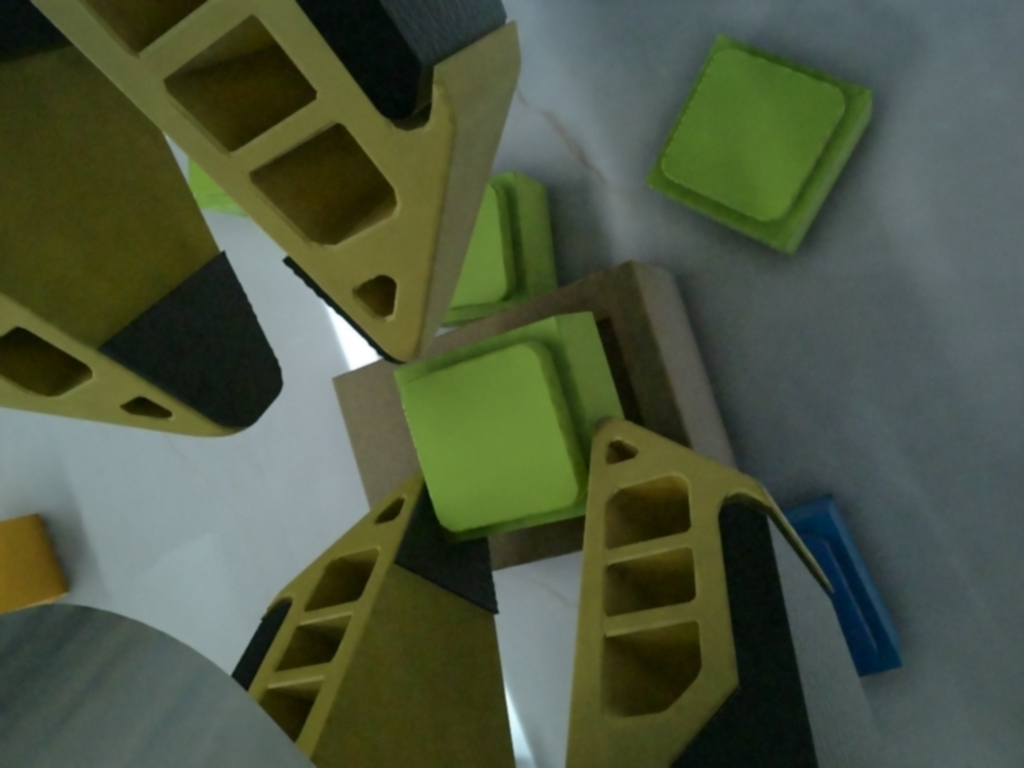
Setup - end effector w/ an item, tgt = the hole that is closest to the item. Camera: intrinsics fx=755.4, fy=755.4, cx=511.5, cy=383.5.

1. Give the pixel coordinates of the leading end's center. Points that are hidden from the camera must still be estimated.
[539, 417]
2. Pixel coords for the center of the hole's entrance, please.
[558, 412]
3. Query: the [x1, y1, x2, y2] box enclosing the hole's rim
[467, 308, 659, 508]
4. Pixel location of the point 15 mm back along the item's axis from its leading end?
[507, 431]
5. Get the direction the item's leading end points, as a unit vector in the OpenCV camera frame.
[0.40, -0.13, 0.91]
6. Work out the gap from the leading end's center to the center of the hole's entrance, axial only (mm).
10 mm
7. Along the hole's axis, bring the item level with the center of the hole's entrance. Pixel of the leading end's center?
[559, 412]
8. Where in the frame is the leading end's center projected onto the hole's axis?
[539, 417]
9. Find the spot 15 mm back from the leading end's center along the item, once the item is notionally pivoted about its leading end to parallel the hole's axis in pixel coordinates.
[505, 426]
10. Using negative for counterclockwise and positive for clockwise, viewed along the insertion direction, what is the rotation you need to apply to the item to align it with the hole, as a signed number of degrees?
-2°
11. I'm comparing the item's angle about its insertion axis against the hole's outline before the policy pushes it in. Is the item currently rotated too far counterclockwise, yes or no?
No.
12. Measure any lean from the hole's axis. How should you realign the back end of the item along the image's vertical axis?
Tilt it up
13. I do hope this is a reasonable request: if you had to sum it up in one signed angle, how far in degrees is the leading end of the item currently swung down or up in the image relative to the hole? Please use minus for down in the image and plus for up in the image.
+4°
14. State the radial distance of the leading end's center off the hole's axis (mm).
0 mm
